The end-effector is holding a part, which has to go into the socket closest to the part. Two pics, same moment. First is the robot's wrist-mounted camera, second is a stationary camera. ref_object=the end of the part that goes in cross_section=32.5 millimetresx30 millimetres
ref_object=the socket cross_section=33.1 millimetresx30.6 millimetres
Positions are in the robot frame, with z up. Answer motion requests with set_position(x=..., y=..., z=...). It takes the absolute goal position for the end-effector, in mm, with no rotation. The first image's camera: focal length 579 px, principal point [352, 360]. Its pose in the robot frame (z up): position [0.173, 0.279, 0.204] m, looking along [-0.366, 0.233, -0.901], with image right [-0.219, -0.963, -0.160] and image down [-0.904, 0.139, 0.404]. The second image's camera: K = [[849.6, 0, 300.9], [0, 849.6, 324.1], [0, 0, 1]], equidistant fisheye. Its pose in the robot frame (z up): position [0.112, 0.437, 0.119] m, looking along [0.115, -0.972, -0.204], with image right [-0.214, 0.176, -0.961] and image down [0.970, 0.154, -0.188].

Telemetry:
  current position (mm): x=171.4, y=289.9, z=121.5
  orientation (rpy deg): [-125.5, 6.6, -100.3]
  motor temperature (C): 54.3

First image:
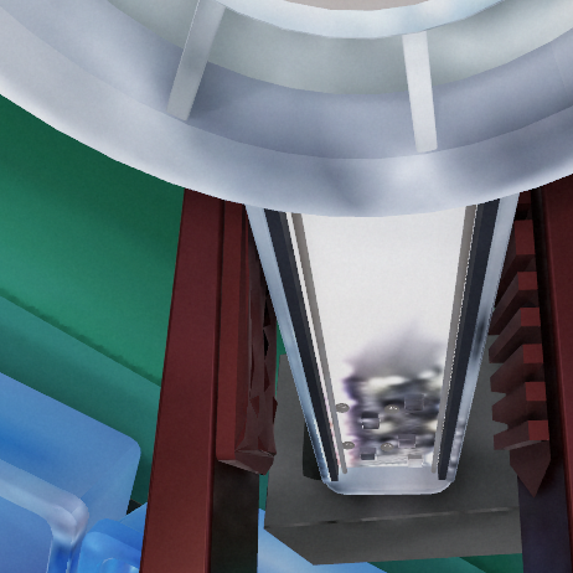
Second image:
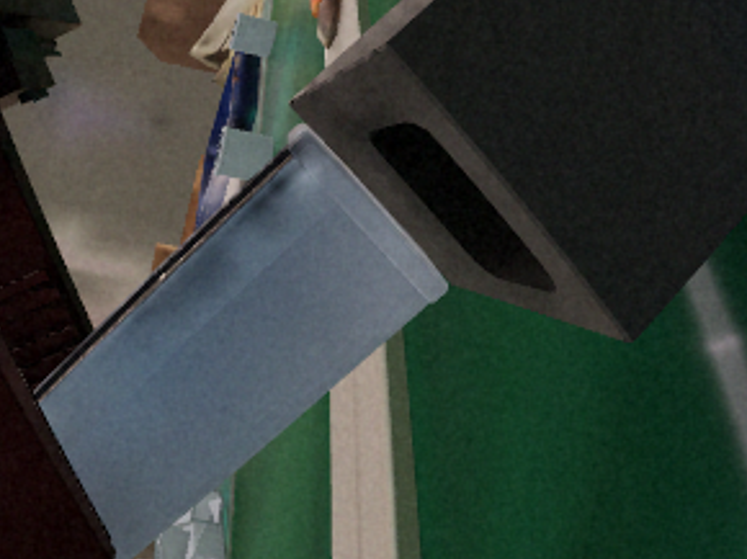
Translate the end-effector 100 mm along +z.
set_position(x=171.4, y=289.9, z=221.5)
